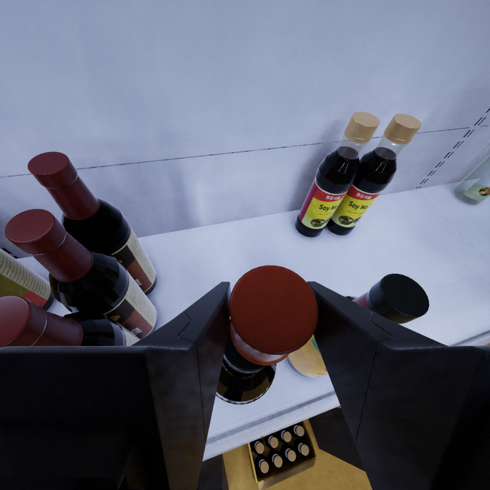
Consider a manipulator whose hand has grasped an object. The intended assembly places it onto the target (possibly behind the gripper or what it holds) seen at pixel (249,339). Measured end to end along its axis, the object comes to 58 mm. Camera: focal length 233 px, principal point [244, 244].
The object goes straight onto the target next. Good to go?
No. Swing the object's tail end 5 degrees right and 5 degrees up in the image, pivoting on its bottom. Move the object 7.6 mm left and 5.0 mm down in the image. Then slide it straight on.
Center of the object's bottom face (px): [263, 328]
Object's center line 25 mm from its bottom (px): [266, 320]
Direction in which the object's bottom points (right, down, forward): [0.00, 0.47, 0.88]
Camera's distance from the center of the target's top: 14.9 cm

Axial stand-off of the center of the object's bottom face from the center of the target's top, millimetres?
Hard to tell from nearly end-on: probably 0 to 15 mm. A side view would settle it.
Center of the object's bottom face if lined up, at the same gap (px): [250, 336]
